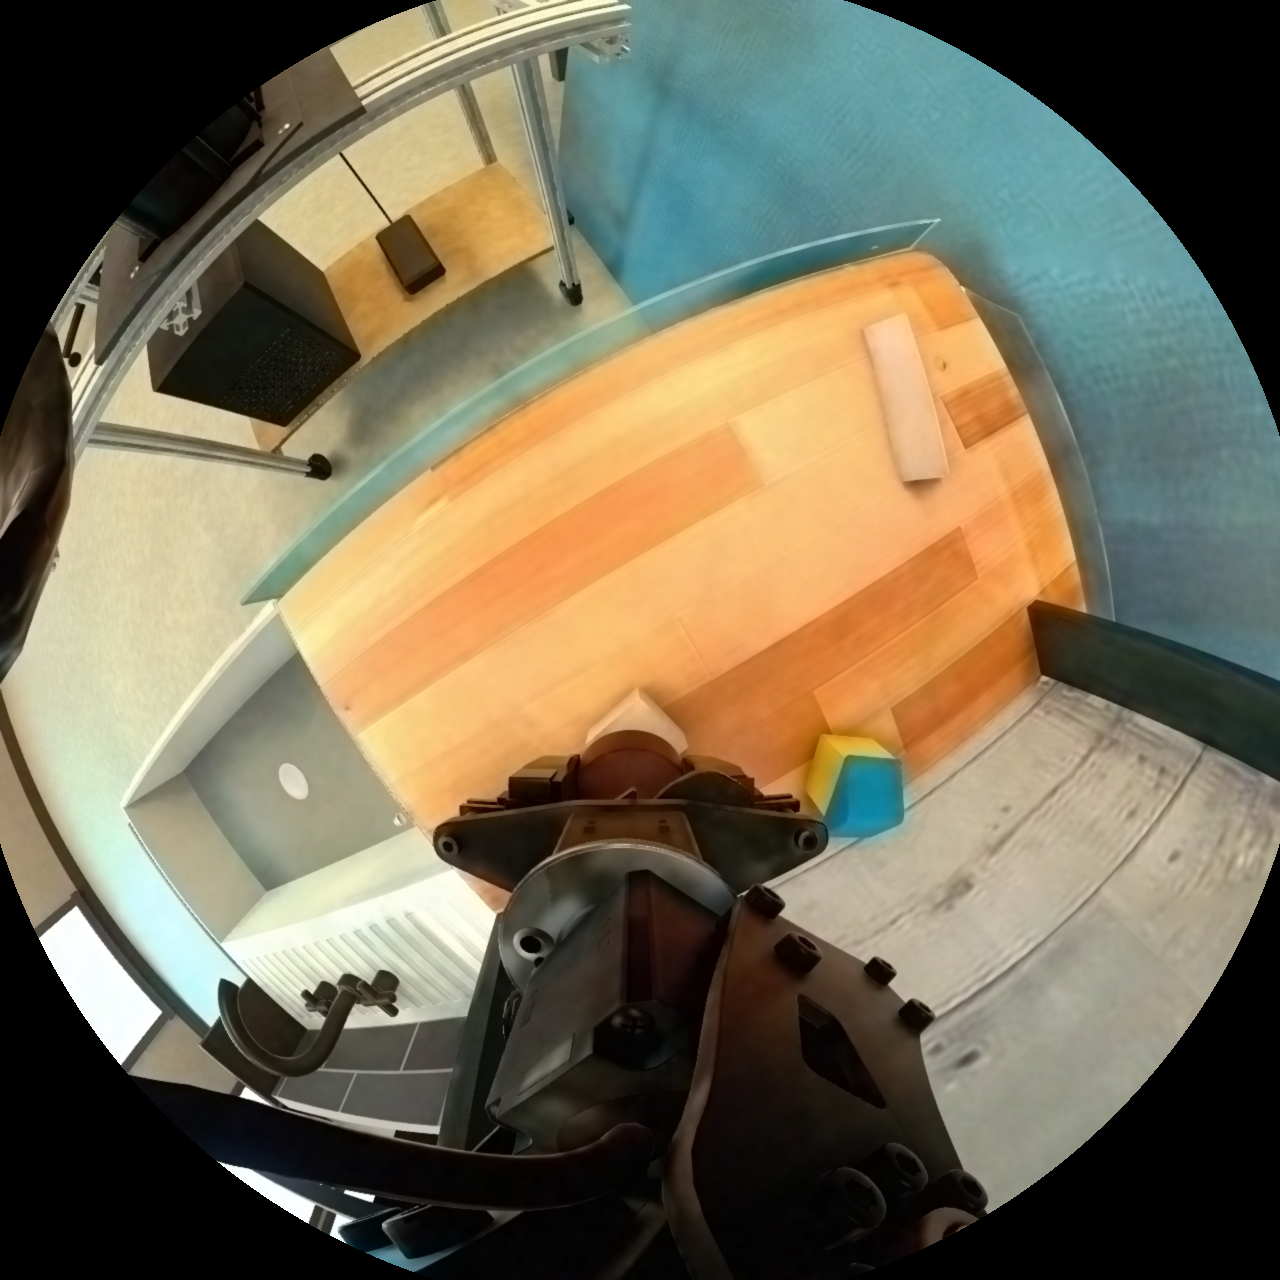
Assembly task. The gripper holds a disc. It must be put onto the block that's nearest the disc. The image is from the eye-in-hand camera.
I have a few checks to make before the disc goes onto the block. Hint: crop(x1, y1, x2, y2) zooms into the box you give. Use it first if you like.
crop(510, 660, 700, 850)
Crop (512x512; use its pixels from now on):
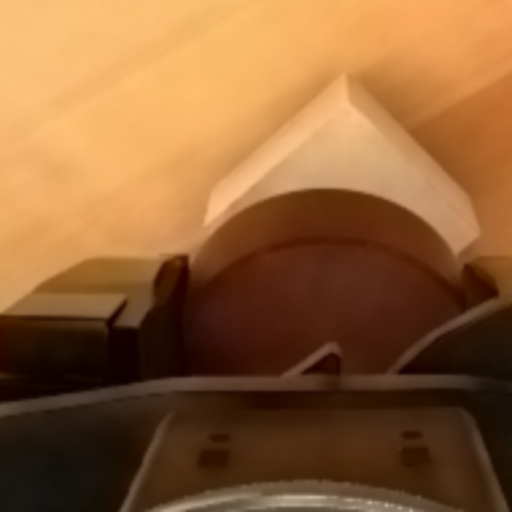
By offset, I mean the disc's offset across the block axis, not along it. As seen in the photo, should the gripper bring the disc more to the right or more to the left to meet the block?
It should bring it more to the right.
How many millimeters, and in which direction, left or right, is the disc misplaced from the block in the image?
2.8 mm, left
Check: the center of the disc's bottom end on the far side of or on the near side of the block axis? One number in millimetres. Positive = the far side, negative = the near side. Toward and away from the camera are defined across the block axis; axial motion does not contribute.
6.9
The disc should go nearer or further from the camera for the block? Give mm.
Nearer, 6.9 mm.
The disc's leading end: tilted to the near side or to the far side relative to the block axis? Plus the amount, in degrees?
8° to the near side
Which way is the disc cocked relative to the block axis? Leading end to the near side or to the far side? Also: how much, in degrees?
8° to the near side
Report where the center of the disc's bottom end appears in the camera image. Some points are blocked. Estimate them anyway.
(325, 304)
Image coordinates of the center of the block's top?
(342, 232)
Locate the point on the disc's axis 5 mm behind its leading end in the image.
(325, 324)
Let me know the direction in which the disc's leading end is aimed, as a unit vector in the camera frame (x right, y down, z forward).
[-0.02, -0.33, 0.94]
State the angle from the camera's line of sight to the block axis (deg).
24
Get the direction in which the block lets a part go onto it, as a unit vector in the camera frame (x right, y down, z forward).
[-0.03, -0.19, 0.98]
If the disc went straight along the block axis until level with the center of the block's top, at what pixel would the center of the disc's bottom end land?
(325, 274)
